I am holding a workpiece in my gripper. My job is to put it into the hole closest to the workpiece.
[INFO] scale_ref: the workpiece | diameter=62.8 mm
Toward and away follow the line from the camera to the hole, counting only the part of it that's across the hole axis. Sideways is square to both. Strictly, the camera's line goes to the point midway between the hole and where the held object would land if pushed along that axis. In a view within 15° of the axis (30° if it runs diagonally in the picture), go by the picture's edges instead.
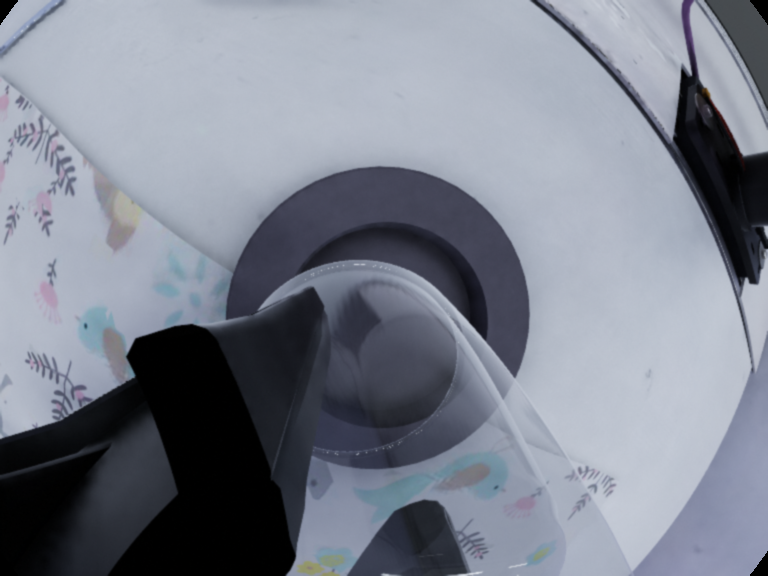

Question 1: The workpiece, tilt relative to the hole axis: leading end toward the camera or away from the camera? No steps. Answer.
toward

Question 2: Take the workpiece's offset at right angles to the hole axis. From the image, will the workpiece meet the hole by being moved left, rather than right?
No

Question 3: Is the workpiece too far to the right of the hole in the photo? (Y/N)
N

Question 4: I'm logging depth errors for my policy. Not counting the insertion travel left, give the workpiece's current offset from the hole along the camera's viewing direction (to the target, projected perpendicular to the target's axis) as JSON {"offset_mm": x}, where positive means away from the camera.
{"offset_mm": 3.7}

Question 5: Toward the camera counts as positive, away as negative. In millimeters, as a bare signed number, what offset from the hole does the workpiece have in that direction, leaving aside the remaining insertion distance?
-3.7
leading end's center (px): (356, 373)
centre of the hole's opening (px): (389, 331)
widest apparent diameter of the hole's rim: 210 px
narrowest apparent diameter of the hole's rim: 202 px
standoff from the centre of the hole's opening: 10.3 mm
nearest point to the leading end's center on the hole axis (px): (396, 339)
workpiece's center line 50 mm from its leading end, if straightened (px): (388, 493)
